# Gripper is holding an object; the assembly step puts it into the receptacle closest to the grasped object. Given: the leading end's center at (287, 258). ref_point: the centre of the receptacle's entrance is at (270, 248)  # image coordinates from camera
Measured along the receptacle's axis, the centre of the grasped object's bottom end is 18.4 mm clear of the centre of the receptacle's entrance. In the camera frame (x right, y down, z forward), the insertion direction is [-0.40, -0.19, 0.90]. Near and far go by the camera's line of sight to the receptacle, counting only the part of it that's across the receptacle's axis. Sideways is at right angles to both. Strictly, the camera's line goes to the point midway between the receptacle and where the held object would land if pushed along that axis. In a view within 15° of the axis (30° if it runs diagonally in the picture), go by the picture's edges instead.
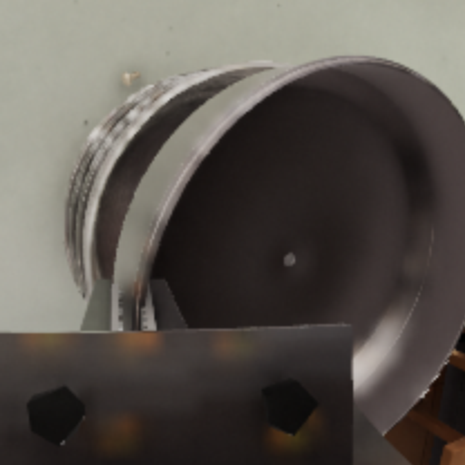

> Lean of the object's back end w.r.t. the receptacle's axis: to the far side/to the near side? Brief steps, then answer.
Leading end at (287, 258)
30 mm back along its center line: (336, 283)
If it were straight, that would be at (330, 278)
The difference has a component of 8.2 px to the far side
At about 2.22 px/mm, that's 8.2 / 2.22 = 3.7 mm
Its back end leans asin(3.7 / 30) = 7° that way, so its leading end points to the near side
Answer: Far side
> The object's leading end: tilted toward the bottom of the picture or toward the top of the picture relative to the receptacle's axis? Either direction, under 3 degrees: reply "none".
none
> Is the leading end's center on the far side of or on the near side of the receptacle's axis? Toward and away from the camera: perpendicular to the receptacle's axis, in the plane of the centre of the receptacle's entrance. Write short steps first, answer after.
Leading end at (287, 258), receptacle at (270, 248)
Gap along the axis ≈ 18.4 mm
Pushed straight in, it lands at (265, 248)
Its miss has a component of 4.1 px to the near side
Scale that way ≈ 2.03 px/mm
Offset = 4.1 / 2.03 = 2.0 mm
Answer: Near side
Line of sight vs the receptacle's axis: 31 degrees
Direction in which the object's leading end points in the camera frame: [-0.49, -0.26, 0.84]
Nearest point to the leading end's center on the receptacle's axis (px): (292, 258)
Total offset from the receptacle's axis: 2.2 mm
